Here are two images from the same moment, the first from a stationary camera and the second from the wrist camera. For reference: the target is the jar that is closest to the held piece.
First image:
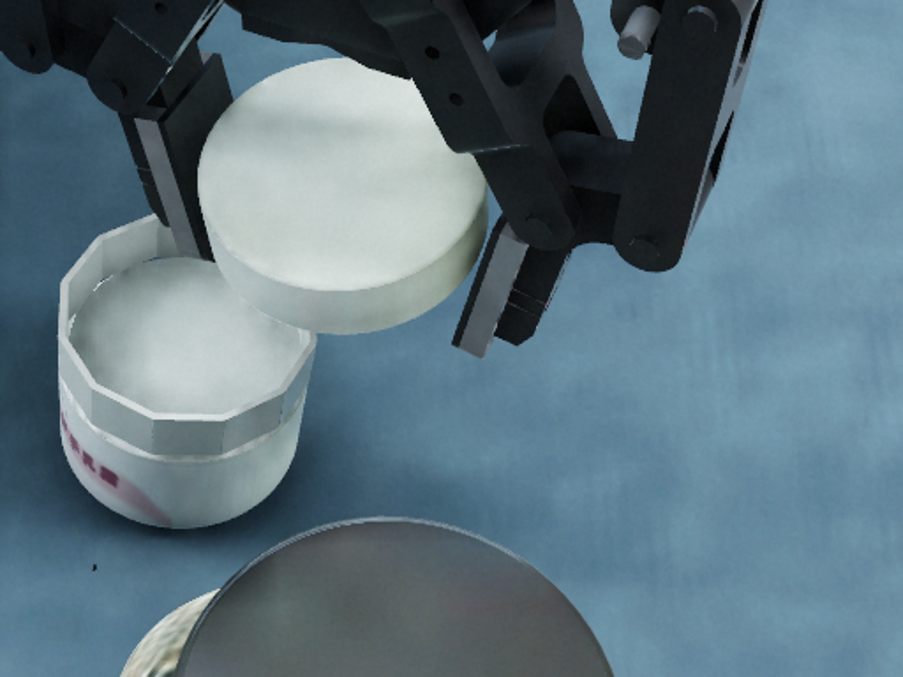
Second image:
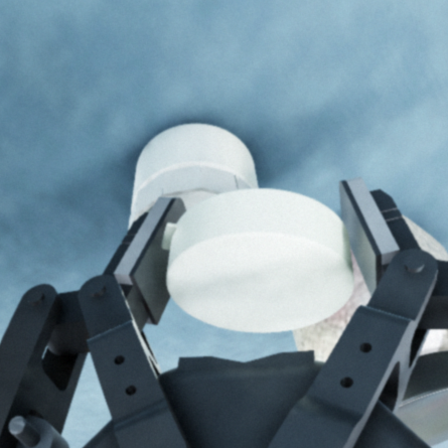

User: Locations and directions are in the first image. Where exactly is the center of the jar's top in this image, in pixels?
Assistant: (189, 312)
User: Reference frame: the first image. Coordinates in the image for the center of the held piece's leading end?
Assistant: (349, 217)
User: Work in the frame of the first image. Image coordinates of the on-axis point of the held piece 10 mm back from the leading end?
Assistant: (345, 186)
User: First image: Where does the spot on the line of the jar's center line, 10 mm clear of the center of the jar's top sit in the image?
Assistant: (191, 282)
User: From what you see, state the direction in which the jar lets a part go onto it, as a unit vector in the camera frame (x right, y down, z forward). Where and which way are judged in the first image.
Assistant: [-0.17, 0.57, 0.80]
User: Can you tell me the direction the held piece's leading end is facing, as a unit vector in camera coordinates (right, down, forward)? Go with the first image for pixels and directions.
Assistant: [0.02, 0.53, 0.85]
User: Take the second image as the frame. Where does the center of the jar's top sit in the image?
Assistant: (197, 243)
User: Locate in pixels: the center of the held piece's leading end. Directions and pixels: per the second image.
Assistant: (260, 246)
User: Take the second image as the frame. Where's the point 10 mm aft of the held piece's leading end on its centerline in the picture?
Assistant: (260, 274)
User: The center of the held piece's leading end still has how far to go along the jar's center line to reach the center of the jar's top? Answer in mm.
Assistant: 25.9 mm
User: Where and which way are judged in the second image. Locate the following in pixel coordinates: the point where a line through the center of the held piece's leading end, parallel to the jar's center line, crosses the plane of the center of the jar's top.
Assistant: (251, 193)
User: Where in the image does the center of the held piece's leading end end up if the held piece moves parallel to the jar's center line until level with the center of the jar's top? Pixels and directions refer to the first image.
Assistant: (334, 297)
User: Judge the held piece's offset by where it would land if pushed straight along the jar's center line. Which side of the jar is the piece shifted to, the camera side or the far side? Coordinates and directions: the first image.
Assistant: The far side, 8.7 mm.
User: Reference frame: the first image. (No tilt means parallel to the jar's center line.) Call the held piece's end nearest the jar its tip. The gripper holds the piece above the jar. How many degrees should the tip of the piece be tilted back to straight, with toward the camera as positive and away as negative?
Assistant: +4.1°
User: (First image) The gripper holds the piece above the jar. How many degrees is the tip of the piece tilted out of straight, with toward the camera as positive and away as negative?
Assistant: -4.1°
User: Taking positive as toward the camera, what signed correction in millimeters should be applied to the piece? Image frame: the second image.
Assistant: -21.3 mm
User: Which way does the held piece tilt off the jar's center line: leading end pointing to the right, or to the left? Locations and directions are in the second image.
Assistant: Right
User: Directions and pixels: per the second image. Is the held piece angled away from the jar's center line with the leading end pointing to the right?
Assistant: Yes
